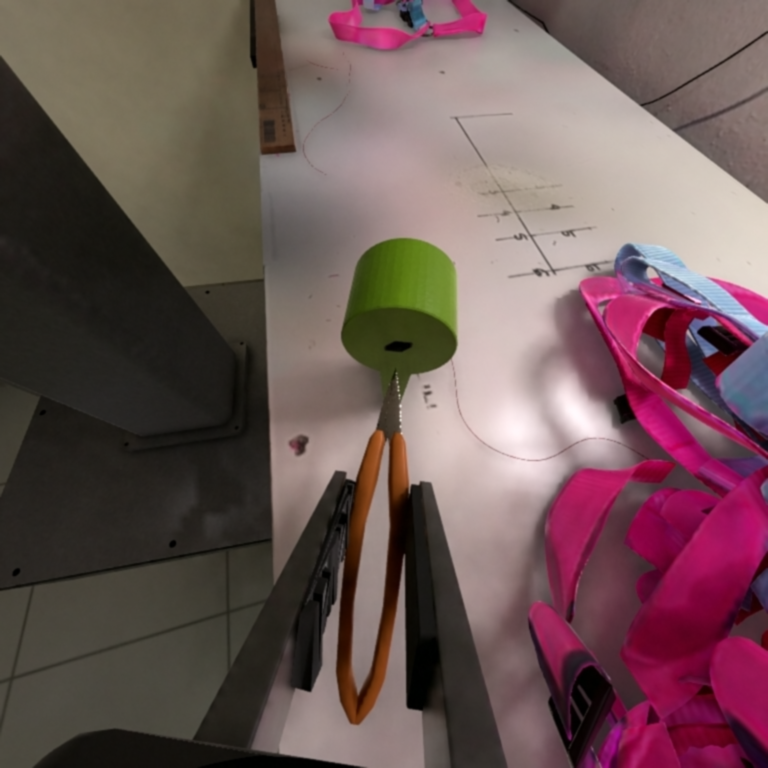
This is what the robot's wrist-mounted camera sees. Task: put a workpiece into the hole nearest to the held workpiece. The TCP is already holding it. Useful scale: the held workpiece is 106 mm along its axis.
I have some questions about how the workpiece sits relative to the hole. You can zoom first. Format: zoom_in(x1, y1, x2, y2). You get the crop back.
zoom_in(350, 300, 470, 420)
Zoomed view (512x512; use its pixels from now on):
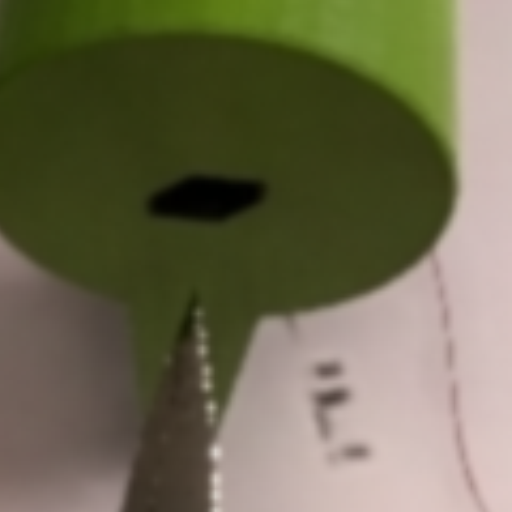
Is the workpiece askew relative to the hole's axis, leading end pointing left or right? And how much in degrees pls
0°
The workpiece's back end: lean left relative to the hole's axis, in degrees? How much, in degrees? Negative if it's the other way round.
0
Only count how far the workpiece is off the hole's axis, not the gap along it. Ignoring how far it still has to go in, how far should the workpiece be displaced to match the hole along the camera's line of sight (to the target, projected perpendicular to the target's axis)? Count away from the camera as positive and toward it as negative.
-8.1 mm
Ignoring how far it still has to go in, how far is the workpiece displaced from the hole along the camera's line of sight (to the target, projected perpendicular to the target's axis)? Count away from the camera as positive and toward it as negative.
+8.1 mm
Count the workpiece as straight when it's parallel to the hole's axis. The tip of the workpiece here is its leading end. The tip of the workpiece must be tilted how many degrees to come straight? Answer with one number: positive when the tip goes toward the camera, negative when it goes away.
-6°
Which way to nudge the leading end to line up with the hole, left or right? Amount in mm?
0.1 mm right
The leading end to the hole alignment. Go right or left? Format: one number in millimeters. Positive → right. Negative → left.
0.1
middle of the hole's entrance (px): (205, 199)
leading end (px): (194, 289)
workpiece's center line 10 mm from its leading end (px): (183, 388)
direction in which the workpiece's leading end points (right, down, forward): [0.12, -0.93, 0.35]
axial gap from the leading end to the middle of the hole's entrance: 4.8 mm
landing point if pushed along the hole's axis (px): (199, 247)
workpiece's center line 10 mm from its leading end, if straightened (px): (184, 384)
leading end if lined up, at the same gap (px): (200, 244)
